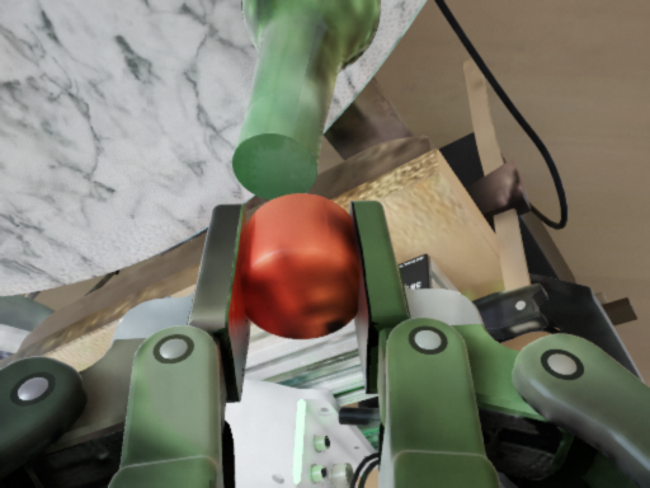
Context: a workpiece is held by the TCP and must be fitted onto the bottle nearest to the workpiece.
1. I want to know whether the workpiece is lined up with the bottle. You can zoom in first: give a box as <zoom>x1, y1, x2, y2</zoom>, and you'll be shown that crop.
<zoom>190, 100, 480, 390</zoom>
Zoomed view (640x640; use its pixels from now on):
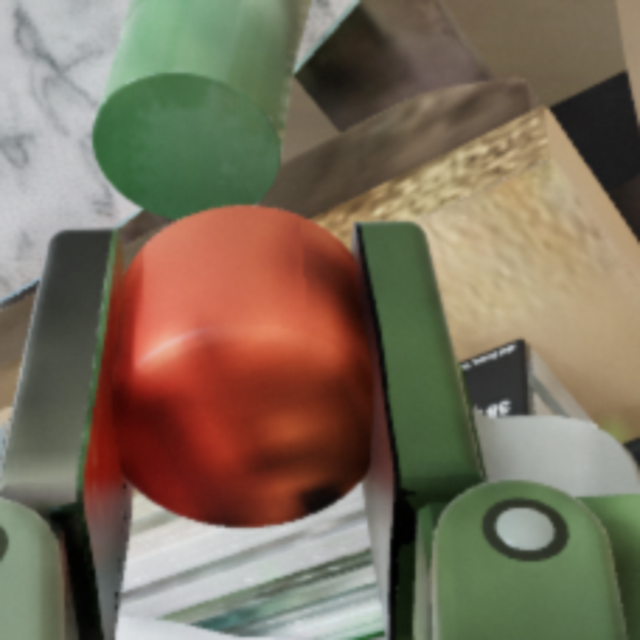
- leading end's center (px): (245, 309)
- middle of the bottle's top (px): (185, 151)
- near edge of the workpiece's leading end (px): (266, 205)
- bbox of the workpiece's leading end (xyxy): [119, 204, 369, 403]
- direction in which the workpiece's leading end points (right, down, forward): [-0.05, -0.62, 0.78]
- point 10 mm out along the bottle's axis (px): (172, 210)
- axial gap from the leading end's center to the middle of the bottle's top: 23 mm
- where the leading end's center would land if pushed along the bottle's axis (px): (268, 160)
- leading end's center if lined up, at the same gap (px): (151, 299)
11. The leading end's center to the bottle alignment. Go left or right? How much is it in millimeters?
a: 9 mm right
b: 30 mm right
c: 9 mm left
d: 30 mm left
c
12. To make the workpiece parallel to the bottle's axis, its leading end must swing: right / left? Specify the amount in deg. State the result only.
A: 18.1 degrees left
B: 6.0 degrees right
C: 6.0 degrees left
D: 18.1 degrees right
B
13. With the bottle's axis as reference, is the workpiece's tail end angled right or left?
right
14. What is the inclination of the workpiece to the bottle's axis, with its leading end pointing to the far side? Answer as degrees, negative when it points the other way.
8.5
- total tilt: 10.4 degrees
